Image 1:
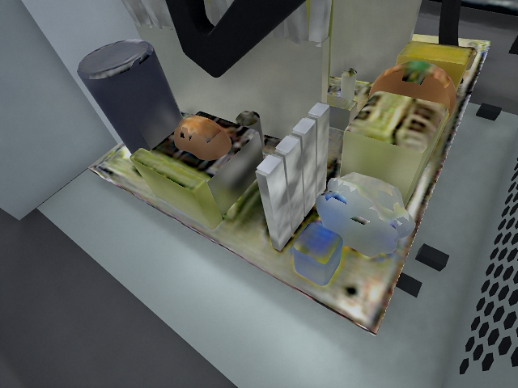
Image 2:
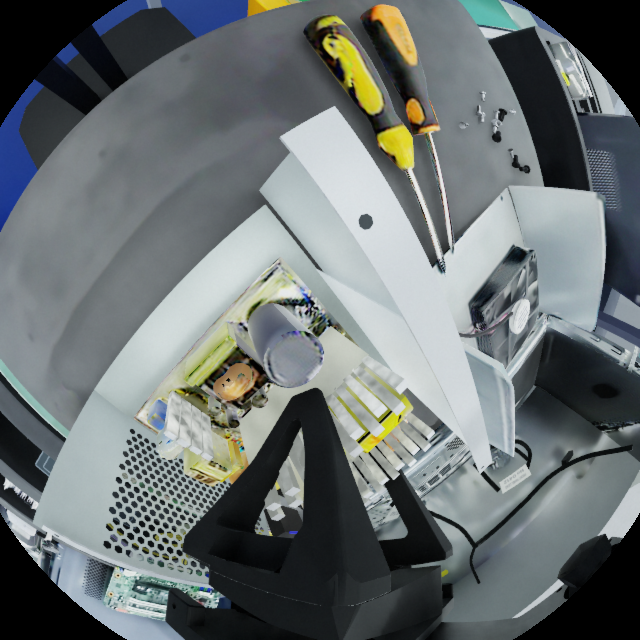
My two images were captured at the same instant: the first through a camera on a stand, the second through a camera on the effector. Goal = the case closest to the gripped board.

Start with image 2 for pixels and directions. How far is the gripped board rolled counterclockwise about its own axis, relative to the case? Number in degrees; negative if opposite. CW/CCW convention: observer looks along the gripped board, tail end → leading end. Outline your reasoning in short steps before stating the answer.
Across its leading end, its midline runs from (231, 470) to (360, 348)
Matched to the case, that would run from (229, 469) to (361, 350)
So it's rolled about 2° counterclockwise
So: 2

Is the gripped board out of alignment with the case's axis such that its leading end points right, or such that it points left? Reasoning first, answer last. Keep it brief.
Leading end at (291, 416)
10 mm back along its center line: (297, 427)
If it were straight, that would be at (296, 428)
The difference has a component of 1.4 px right
At about 1.83 px/mm, that's 1.4 / 1.83 = 0.8 mm
Its tail end leans asin(0.8 / 10) = 5° that way, so its leading end points left
So: left

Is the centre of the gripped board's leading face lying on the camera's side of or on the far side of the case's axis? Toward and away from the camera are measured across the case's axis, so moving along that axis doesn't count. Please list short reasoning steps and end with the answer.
Image 2: leading end at (291, 416), case at (254, 392)
Image 1: leading end at (302, 104), case at (285, 160)
Let g be the gap along the axis, d the offset away from image 2's camera, and s the offset to the right in image 2
s ≈ 16.7 mm
In image 2 it looks 17.6 mm out along the axis: 0.6 g + 0.8 d - 0.07 s = 17.6
In image 1 it looks 7.1 mm across the axis (right is positive): 0.89 d - 0.45 s = 7.1
Solving: g = 9.4 mm, d = 16.4 mm
So: far side

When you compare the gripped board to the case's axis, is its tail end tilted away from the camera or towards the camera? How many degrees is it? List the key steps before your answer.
If it were straight, the gripped board would be seen about 44° from end-on
It's seen about 43° from end-on
Its tail end leans 44 - 43 = 1° towards the camera, so its leading end points away from the camera
So: 1 degree towards
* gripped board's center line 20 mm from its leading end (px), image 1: (300, 56)
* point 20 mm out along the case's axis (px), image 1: (284, 120)
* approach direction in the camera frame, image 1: [0.09, 0.59, 0.81]
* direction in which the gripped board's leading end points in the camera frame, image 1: [0.15, 0.63, 0.76]
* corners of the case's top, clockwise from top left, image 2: (265, 203), (399, 379), (258, 488), (93, 389)
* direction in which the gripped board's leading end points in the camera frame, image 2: [-0.39, -0.30, 0.87]
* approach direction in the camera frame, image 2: [-0.32, -0.35, 0.88]
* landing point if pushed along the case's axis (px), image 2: (287, 405)
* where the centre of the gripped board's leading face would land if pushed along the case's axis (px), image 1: (301, 123)

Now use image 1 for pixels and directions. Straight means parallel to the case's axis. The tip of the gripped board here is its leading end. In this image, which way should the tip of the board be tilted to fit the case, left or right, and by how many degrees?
Left, 4 degrees

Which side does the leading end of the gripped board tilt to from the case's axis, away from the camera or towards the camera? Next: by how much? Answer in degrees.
3 degrees towards

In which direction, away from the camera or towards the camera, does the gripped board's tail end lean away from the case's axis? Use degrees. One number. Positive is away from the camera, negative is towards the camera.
3
